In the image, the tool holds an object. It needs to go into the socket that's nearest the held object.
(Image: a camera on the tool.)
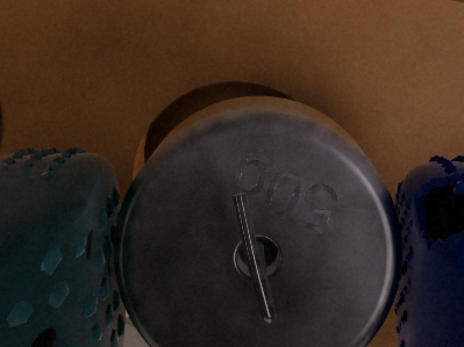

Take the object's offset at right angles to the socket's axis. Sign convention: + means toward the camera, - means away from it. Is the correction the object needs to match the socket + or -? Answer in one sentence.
The correction is -.
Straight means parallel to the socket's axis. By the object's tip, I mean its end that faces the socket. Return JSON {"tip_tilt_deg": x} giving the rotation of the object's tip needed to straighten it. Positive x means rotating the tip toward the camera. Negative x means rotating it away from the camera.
{"tip_tilt_deg": 5}
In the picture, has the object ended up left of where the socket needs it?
No
